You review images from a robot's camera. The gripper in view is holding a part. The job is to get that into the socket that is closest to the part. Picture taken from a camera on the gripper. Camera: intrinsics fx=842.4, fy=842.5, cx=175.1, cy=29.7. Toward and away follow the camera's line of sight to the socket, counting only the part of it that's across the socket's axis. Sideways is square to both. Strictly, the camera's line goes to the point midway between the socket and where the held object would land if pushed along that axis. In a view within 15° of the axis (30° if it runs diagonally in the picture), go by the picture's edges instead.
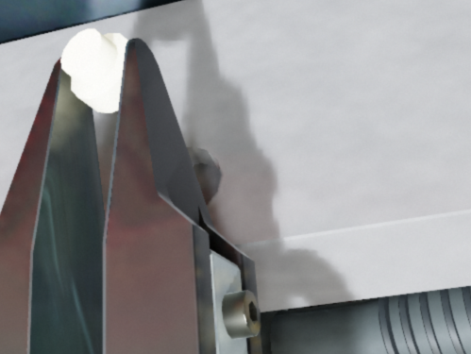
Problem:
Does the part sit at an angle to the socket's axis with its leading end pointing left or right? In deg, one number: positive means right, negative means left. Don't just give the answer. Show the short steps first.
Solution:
Leading end at [120, 82]
10 mm back along its center line: [80, 50]
If it were straight, that would be at [94, 41]
The difference has a component of 16.8 px left
At about 6.61 px/mm, that's 16.8 / 6.61 = 2.5 mm
Its tail end leans asin(2.5 / 10) = 14° that way, so its leading end points right
Answer: 14
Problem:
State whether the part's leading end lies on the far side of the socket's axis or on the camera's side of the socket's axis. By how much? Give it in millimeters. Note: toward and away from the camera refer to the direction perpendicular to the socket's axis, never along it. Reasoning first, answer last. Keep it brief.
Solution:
Leading end at [120, 82], socket at [182, 181]
Gap along the axis ≈ 35.2 mm
Pushed straight in, it lands at [194, 197]
Its miss has a component of 20.3 px towards the camera
Scale that way ≈ 4.18 px/mm
Offset = 20.3 / 4.18 = 4.9 mm
Answer: Camera's side, 4.9 mm
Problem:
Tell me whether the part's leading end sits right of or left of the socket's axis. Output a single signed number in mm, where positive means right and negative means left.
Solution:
0.4
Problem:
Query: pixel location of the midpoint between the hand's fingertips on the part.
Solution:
[108, 42]
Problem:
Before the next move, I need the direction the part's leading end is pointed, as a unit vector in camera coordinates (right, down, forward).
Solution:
[0.57, 0.52, 0.64]
